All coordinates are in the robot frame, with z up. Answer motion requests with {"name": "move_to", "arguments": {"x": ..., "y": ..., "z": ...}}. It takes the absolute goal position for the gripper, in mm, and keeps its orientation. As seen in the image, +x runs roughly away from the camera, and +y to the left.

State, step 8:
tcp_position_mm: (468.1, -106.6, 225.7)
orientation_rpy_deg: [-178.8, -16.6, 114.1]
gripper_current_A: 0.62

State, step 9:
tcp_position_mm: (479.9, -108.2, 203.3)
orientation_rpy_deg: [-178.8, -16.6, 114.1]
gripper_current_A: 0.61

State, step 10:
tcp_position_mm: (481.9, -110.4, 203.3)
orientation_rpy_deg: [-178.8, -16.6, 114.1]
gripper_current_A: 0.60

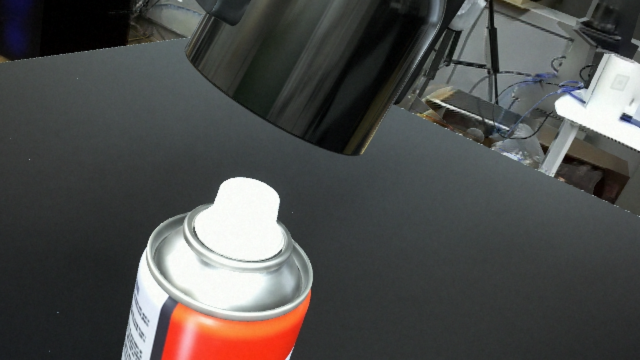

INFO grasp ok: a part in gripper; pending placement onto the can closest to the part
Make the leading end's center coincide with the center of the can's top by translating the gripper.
{"name": "move_to", "arguments": {"x": 481.9, "y": -110.2, "z": 174.4}}
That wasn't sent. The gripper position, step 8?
(468.1, -106.6, 225.7)
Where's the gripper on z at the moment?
203.3 mm
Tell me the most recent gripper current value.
0.60 A
